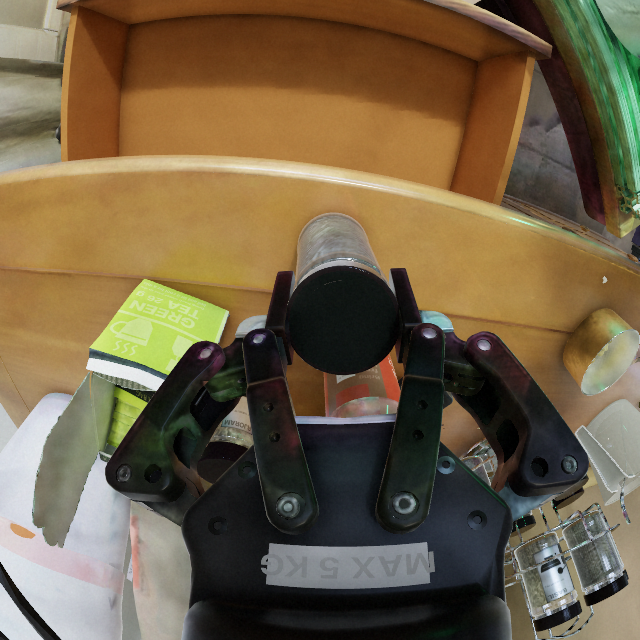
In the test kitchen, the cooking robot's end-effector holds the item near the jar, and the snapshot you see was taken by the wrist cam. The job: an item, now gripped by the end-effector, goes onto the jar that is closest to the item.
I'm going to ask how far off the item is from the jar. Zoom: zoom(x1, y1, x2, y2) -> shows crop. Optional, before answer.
zoom(260, 190, 470, 400)
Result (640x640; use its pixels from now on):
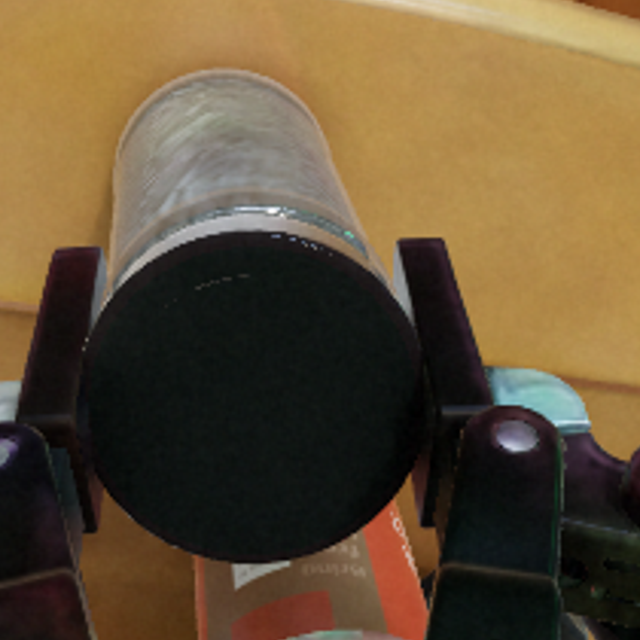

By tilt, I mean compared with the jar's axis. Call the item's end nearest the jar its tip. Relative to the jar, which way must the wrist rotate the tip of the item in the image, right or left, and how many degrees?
Left, 3 degrees

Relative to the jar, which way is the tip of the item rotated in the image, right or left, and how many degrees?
Right, 3 degrees

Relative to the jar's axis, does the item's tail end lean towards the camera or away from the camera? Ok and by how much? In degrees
16 degrees towards

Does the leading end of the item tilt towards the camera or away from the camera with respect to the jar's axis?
Away
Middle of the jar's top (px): (252, 352)
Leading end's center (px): (252, 377)
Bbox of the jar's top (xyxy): [98, 210, 404, 472]
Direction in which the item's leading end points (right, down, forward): [0.07, -0.33, 0.94]
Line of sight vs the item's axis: 18 degrees
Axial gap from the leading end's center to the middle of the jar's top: 6.5 mm
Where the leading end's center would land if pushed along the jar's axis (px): (249, 352)
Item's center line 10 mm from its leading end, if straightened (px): (259, 419)
